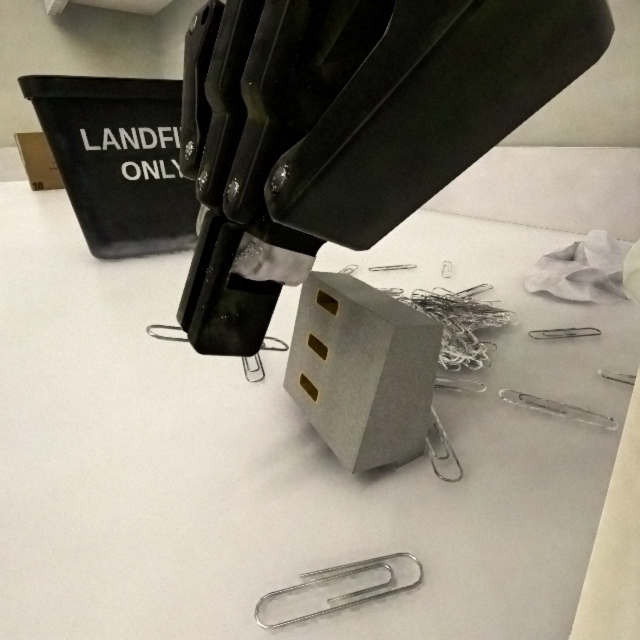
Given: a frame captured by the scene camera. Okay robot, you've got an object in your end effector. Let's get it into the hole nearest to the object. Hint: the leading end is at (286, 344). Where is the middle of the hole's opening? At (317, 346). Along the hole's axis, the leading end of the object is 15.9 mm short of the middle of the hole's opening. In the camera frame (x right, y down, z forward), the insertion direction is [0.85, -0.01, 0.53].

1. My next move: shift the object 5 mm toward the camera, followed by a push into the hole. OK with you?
Not yet. That move goes the wrong way. Swing the object's rear end 7 degrees down in the image and 11 degrees away from the camera, pivoting on its leading end. Shift the object 5 mm away from the camera. Then guide it straight in.

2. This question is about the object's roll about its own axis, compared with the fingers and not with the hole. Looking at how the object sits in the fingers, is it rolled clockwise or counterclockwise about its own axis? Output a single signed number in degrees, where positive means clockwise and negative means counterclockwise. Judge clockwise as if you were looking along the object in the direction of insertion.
-2
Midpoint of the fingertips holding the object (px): (214, 340)
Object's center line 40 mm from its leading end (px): (179, 334)
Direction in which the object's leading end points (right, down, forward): [0.73, 0.12, 0.67]
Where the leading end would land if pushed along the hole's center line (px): (323, 343)
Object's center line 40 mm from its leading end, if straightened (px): (171, 350)
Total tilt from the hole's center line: 13 degrees
